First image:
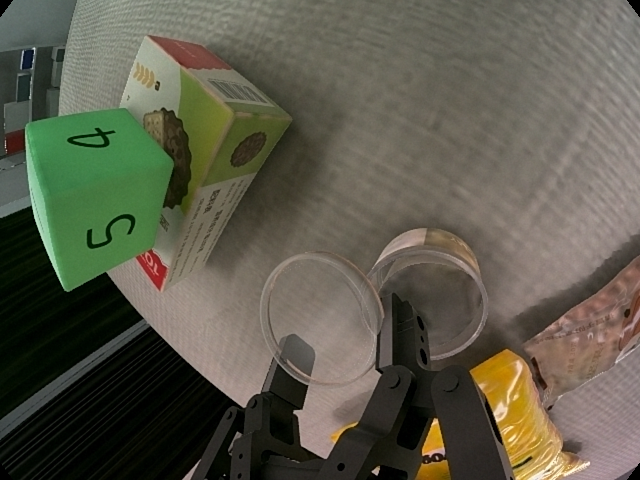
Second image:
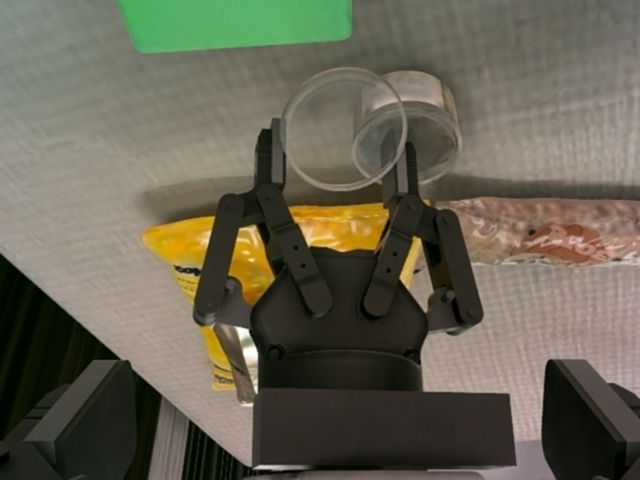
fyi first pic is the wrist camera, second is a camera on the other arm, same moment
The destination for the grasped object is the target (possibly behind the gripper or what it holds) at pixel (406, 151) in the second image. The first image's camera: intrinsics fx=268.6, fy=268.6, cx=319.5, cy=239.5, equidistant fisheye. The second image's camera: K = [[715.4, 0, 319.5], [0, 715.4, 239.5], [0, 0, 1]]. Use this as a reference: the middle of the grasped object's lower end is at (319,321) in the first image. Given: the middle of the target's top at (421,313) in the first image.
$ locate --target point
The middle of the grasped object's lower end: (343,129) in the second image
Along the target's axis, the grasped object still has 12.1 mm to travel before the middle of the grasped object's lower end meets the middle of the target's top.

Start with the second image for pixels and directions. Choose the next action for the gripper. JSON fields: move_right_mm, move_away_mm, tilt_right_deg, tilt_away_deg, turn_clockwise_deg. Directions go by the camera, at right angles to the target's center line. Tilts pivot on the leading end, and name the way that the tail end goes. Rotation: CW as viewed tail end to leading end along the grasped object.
{"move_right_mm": 31.9, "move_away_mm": 30.1, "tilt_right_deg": -10, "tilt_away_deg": 20, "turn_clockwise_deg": 0}
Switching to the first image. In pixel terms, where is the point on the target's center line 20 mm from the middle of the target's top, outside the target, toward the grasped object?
(415,344)
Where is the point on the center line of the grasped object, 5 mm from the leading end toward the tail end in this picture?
(312,323)
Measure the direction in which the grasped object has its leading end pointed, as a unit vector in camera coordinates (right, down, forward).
[0.54, 0.02, 0.84]
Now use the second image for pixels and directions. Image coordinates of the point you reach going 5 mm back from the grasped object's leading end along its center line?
(344,133)
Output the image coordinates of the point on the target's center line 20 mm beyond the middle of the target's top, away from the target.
(409,178)
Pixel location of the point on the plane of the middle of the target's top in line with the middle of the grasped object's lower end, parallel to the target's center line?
(343,112)
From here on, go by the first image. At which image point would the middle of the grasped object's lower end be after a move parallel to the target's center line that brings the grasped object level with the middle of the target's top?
(329,306)
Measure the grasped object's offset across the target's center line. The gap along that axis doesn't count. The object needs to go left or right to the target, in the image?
Right
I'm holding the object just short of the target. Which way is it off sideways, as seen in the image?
Left.
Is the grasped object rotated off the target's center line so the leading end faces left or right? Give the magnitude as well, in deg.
right, 14 degrees
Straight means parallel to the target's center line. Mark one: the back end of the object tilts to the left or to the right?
left
